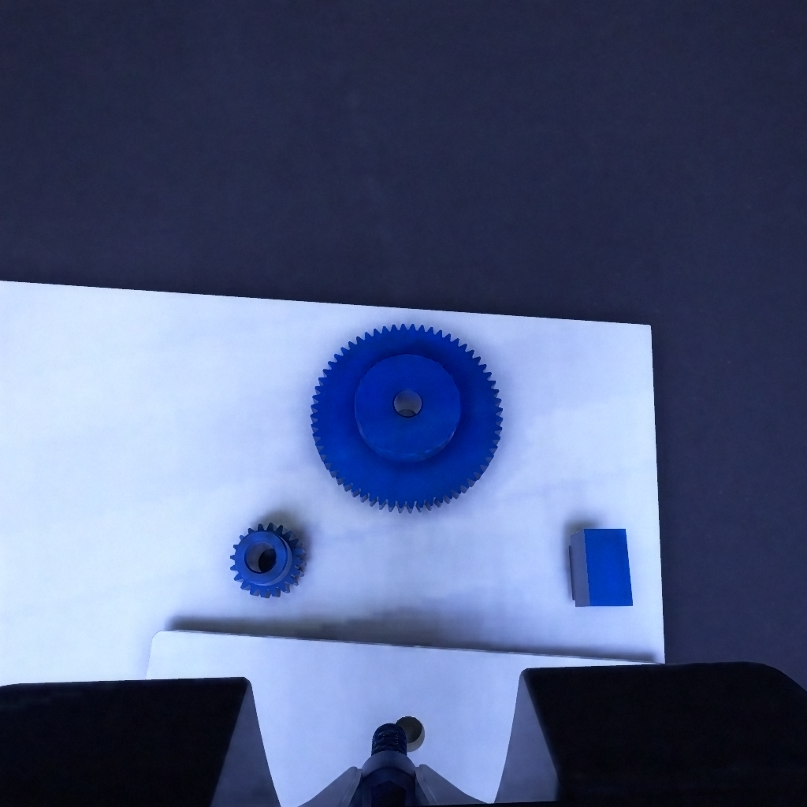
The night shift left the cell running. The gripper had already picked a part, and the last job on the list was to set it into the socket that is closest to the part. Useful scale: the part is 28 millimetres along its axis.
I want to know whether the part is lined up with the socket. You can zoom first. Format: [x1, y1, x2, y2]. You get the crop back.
[280, 627, 460, 807]
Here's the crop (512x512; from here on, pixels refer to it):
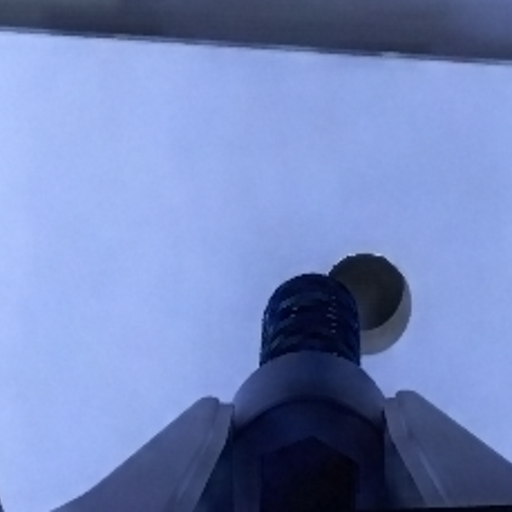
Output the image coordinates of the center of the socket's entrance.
(364, 303)
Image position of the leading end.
(311, 319)
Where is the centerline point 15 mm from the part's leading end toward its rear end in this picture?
(309, 403)
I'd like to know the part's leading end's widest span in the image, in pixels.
100
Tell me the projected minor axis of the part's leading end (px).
95
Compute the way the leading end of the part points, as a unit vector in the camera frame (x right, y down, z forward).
[-0.01, 0.05, 1.00]
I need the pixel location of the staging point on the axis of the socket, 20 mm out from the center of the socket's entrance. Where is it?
(371, 338)
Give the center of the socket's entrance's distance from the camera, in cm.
21.8 cm
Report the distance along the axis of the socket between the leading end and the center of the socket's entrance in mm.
Can't tell exactly when looking along the axis: probably 23 to 46 mm. A look from the side would help.
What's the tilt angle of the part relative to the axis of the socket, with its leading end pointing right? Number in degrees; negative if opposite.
1
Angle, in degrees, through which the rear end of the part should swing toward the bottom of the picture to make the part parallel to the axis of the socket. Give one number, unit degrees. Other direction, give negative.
-14
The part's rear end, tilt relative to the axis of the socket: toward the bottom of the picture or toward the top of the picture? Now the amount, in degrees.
14° down
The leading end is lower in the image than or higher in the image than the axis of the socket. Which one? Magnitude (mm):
3 mm higher
